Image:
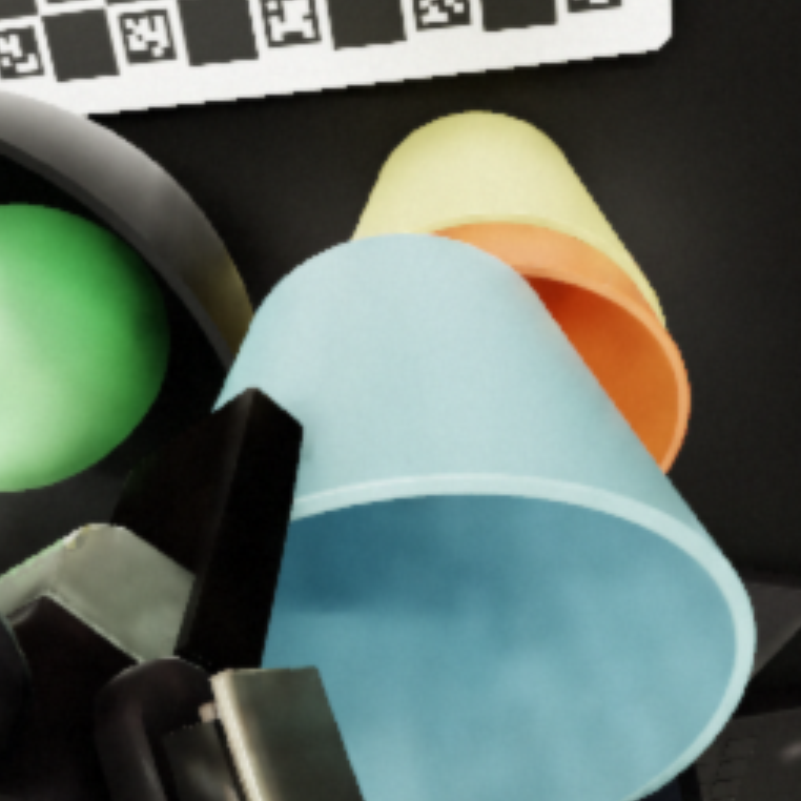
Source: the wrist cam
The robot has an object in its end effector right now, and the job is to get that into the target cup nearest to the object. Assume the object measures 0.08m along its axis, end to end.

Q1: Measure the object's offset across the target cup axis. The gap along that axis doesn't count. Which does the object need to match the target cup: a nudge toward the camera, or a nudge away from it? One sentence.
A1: It needs a nudge away from the camera.

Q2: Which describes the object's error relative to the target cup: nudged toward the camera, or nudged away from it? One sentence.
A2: It's nudged toward the camera.

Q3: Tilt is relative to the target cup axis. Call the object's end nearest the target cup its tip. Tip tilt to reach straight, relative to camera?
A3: 4° toward the camera.

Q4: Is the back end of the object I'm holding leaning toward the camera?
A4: Yes.

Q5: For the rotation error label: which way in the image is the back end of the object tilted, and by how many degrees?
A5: Right, 5°

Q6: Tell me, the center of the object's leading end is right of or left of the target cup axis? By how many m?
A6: Left, 0.0182 m

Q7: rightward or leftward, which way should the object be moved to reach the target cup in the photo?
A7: rightward

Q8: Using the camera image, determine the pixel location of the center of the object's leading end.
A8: (401, 369)

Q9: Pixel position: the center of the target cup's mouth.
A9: (497, 429)

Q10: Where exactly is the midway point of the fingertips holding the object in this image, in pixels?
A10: (445, 571)

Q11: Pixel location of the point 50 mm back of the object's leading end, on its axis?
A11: (419, 553)

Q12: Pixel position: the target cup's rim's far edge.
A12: (495, 551)

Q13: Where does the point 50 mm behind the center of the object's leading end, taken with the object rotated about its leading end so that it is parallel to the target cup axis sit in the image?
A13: (391, 569)

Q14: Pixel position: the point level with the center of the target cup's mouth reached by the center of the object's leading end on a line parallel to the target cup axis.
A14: (401, 353)

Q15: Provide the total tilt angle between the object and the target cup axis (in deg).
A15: 6°
